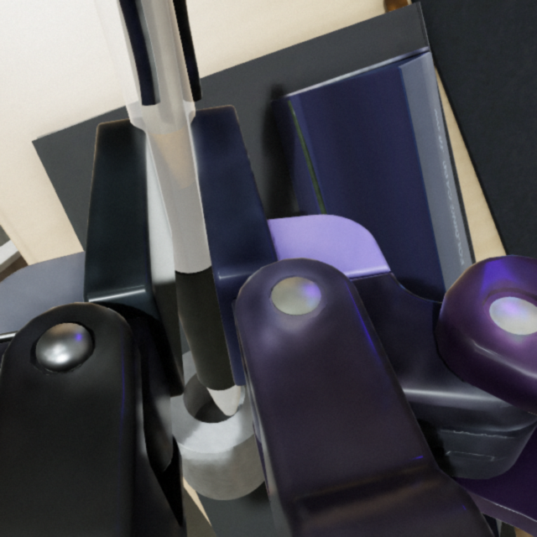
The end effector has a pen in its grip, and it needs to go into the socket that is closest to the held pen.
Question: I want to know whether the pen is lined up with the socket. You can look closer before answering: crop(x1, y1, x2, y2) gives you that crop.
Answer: crop(130, 290, 320, 480)
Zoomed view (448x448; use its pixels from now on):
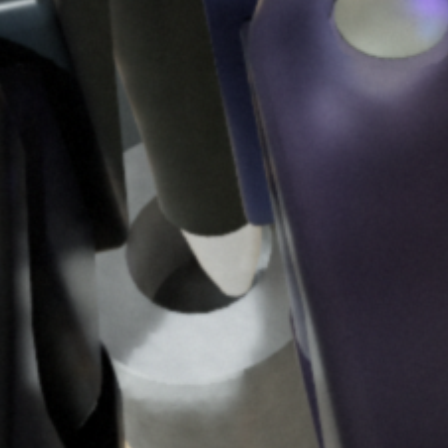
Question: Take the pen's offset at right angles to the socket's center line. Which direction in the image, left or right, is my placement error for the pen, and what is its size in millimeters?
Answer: Right, 3 mm
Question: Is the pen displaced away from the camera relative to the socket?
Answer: No
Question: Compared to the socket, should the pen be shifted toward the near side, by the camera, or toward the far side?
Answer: Toward the far side, 6 mm.
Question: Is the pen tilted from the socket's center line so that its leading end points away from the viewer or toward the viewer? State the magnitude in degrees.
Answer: Toward, 6°
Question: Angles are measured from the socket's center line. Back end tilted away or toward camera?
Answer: away
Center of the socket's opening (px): [198, 244]
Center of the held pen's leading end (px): [235, 281]
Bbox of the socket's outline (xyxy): [125, 179, 271, 314]
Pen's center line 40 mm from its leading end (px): [182, 42]
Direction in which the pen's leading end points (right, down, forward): [0.07, 0.71, 0.70]
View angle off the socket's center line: 28°
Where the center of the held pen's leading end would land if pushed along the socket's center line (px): [237, 289]
